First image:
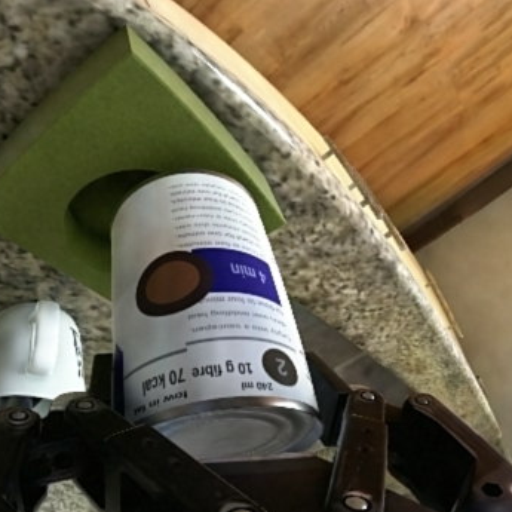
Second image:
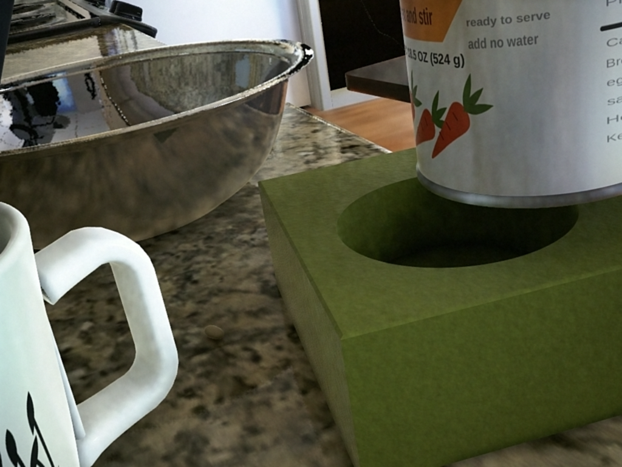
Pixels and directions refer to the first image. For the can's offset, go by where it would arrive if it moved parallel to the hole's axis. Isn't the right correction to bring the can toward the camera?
No
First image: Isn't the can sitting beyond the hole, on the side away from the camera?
No
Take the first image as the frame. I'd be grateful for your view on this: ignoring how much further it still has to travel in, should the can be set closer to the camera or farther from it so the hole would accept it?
farther
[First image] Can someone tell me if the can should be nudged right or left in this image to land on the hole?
It should be nudged left.
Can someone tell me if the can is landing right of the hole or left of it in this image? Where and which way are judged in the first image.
It's landing right of it.
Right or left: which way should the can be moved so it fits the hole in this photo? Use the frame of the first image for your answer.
left
